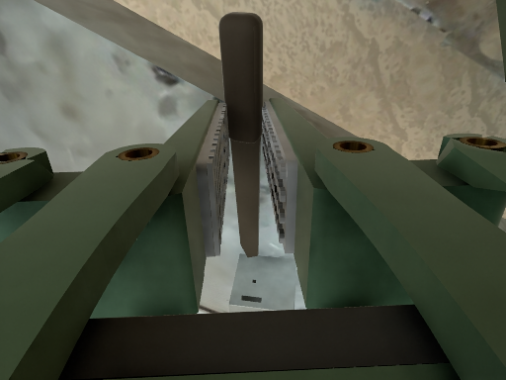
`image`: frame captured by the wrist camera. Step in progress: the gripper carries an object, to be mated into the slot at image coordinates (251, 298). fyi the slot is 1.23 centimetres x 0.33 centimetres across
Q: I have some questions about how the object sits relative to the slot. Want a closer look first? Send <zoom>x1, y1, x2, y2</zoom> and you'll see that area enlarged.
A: <zoom>200, 200, 330, 330</zoom>
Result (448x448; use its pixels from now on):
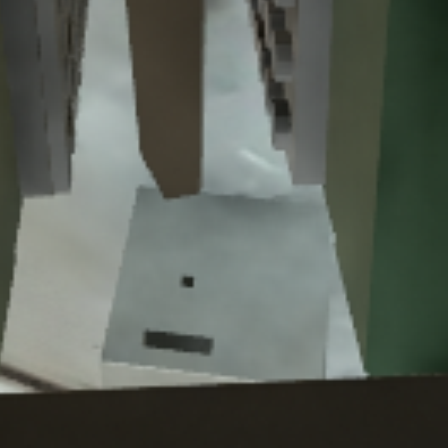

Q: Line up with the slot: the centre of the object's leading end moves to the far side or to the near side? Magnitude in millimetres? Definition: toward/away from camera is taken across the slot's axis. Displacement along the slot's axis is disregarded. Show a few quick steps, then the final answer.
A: Leading end at (171, 197), slot at (177, 342)
Gap along the axis ≈ 27.0 mm
Pushed straight in, it lands at (175, 291)
Its miss has a component of 50.4 px to the far side
Scale that way ≈ 5.05 px/mm
Offset = 50.4 / 5.05 = 10.0 mm
=> Near side, 10.0 mm

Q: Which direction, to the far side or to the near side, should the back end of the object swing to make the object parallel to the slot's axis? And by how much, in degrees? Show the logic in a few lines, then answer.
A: If it were straight, the object would be seen about 38° from end-on
It's seen about 39° from end-on
Its back end leans 39 - 38 = 1° to the far side, so its leading end points to the near side
=> Near side, 1°

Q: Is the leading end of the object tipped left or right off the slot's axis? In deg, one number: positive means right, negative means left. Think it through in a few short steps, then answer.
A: Leading end at (171, 197)
30 mm back along its center line: (166, 67)
If it were straight, that would be at (166, 69)
The difference has a component of 0.4 px right
At about 6.78 px/mm, that's 0.4 / 6.78 = 0.1 mm
Its back end leans asin(0.1 / 30) = 0° that way
=> 0

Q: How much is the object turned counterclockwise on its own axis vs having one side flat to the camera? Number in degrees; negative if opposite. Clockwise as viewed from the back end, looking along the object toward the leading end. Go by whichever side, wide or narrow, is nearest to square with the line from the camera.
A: -21

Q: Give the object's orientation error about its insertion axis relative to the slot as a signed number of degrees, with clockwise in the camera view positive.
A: 11°

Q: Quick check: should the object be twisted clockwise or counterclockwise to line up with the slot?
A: counterclockwise
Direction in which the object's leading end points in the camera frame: [0.02, 0.78, 0.63]
